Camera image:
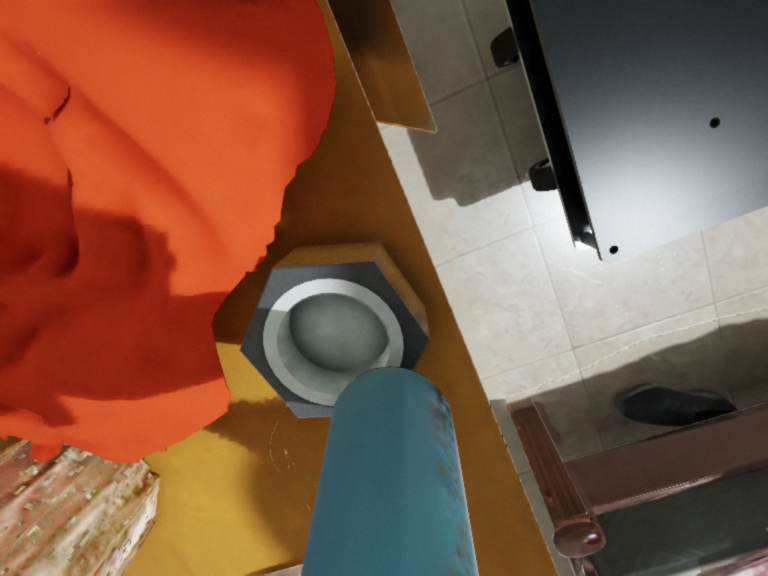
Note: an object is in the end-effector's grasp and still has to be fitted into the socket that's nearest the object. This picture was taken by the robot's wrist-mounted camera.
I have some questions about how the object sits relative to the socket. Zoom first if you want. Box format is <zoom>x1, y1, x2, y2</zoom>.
<zoom>110, 116, 570, 576</zoom>
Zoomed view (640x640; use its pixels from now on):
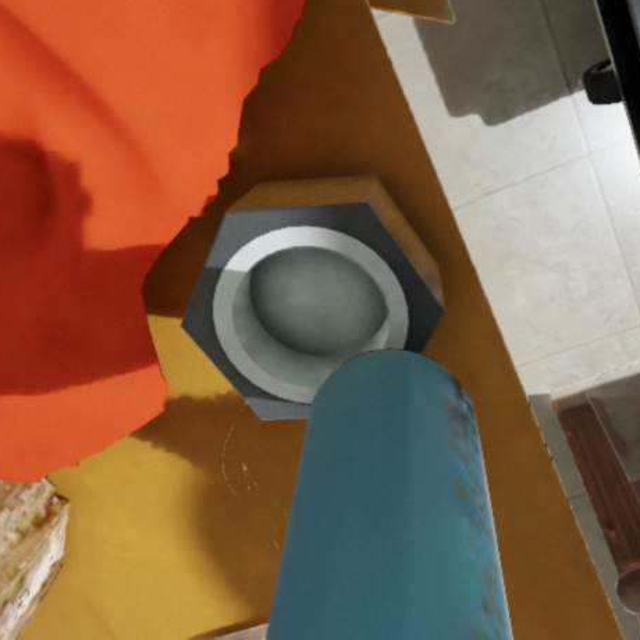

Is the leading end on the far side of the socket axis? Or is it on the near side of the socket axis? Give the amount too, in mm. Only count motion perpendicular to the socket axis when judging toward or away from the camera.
8 mm to the far side

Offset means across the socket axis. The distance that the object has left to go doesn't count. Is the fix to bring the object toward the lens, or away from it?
Toward the lens, 8 mm.

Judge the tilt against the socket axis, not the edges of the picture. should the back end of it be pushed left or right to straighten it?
left

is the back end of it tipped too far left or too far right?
right

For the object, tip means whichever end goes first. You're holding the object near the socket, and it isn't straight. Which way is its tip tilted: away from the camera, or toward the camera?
toward

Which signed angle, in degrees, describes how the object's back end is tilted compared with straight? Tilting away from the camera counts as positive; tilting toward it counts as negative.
+6°

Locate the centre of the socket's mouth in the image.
(310, 320)

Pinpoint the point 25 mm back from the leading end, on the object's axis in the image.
(390, 482)

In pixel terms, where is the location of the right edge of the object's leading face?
(462, 417)

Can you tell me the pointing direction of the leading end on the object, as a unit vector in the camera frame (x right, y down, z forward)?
[0.03, -0.42, 0.91]

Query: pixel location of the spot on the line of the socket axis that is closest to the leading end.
(295, 360)

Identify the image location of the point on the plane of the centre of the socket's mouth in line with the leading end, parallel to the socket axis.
(394, 360)
